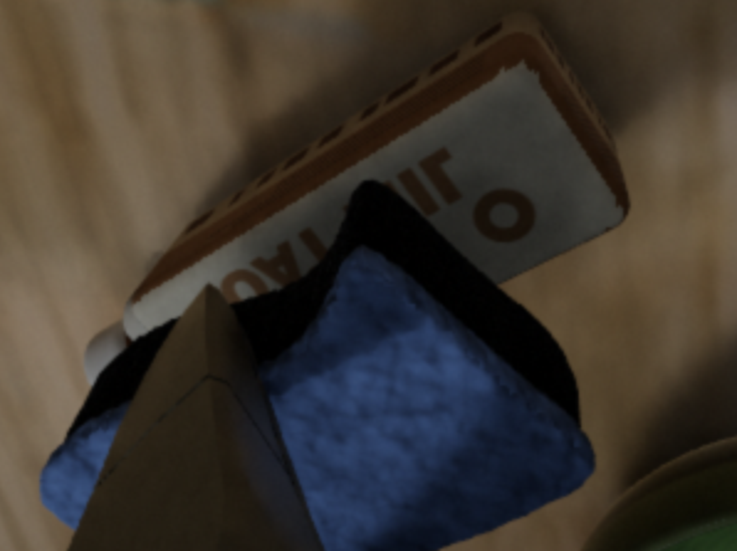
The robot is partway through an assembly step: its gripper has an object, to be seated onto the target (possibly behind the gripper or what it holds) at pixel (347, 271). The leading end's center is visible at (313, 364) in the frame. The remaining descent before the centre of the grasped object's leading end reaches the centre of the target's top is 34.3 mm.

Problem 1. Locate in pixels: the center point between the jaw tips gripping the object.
(300, 425)
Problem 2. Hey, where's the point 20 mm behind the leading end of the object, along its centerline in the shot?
(305, 413)
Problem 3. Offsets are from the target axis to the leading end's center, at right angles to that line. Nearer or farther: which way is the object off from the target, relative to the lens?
Farther
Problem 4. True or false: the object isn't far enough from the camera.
False
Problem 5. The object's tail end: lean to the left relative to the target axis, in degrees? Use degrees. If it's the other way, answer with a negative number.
-6
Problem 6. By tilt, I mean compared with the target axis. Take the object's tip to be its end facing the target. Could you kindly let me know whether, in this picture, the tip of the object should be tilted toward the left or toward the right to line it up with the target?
The tip should be tilted toward the right.
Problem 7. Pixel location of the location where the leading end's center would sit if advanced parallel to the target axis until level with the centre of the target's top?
(338, 297)
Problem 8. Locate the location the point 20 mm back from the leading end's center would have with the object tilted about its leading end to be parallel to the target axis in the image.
(296, 412)
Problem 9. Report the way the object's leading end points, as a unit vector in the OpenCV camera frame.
[0.14, -0.44, 0.89]
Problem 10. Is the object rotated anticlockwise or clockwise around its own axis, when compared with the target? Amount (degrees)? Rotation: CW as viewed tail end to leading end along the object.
Anticlockwise, 7 degrees
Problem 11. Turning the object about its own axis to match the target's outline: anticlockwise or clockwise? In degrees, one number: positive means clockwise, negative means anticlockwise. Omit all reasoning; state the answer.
7
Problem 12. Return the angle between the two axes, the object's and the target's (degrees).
7 degrees
